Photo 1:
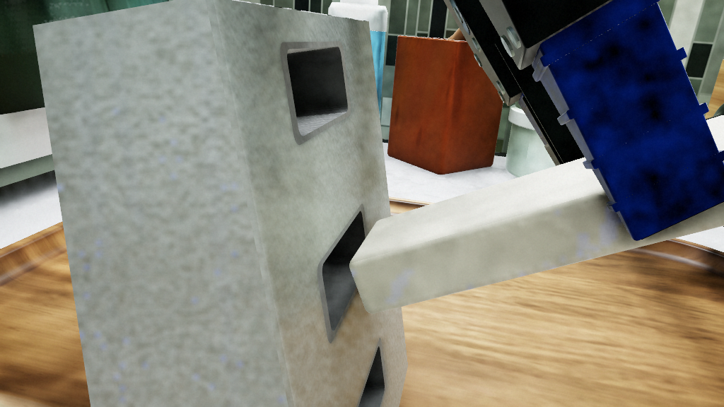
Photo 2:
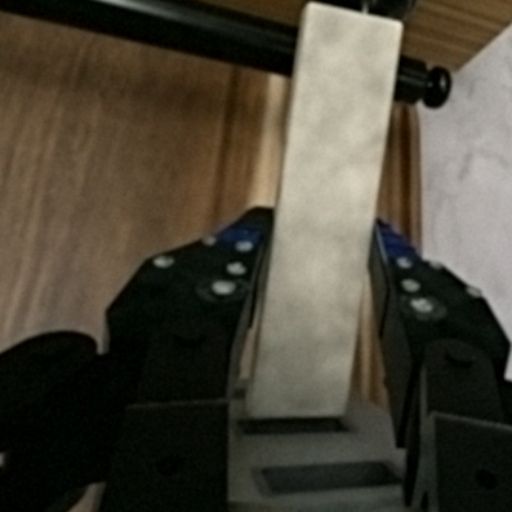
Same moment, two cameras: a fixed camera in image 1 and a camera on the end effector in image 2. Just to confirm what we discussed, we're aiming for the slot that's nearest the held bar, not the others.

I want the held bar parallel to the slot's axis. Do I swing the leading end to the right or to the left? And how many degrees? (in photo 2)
Right, 1°
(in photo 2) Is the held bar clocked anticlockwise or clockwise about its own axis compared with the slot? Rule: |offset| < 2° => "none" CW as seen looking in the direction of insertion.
Clockwise
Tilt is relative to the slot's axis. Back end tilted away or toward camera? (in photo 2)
toward
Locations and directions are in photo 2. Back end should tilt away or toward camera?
away
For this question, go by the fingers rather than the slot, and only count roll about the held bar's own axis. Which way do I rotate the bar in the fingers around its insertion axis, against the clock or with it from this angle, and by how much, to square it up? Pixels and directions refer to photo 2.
With the clock, 10°
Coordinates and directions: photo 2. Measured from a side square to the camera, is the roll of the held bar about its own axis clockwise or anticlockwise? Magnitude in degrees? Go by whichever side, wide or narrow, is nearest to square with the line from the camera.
Anticlockwise, 12°
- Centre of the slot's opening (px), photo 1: (348, 264)
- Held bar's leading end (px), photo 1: (370, 263)
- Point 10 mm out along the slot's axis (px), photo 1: (393, 263)
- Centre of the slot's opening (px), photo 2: (294, 425)
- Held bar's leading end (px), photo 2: (295, 408)
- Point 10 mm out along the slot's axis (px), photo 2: (298, 390)
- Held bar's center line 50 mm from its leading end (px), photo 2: (318, 249)
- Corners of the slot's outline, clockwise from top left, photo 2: (236, 420), (336, 417), (351, 431), (244, 435)
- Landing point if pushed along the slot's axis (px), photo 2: (293, 425)
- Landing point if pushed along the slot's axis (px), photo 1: (348, 263)
